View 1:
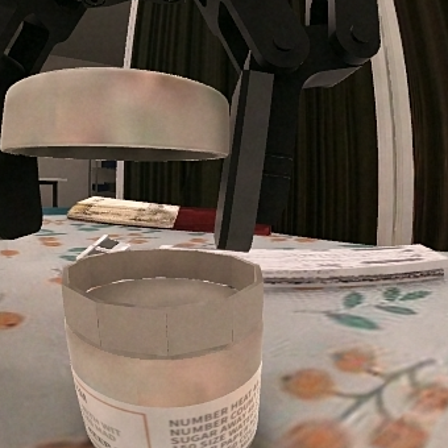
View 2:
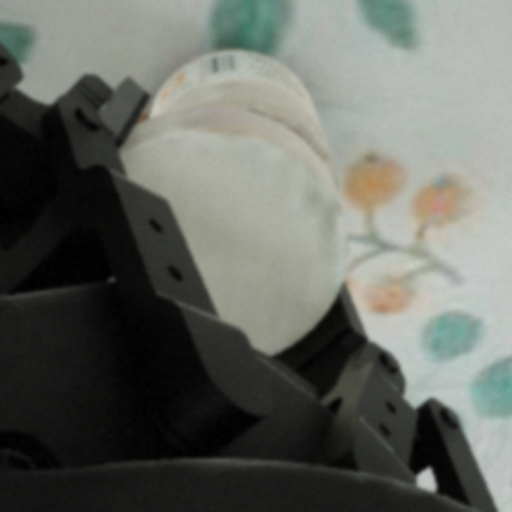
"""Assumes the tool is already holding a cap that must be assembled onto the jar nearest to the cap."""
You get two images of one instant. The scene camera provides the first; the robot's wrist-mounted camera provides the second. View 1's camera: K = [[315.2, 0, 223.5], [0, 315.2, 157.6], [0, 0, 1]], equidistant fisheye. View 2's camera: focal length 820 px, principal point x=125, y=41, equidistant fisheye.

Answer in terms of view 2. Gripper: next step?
Move the cap 7.6 mm right and 8.5 mm to the far side. Then guide it straight on.
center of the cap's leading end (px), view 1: x=114, y=155
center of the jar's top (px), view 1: x=161, y=269
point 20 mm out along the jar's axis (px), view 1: x=161, y=186
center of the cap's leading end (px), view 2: x=208, y=230
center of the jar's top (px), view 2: x=240, y=203
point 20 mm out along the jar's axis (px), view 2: x=245, y=245
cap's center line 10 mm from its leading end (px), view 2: x=208, y=255
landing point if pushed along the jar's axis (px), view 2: x=206, y=174
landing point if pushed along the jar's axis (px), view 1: x=116, y=267
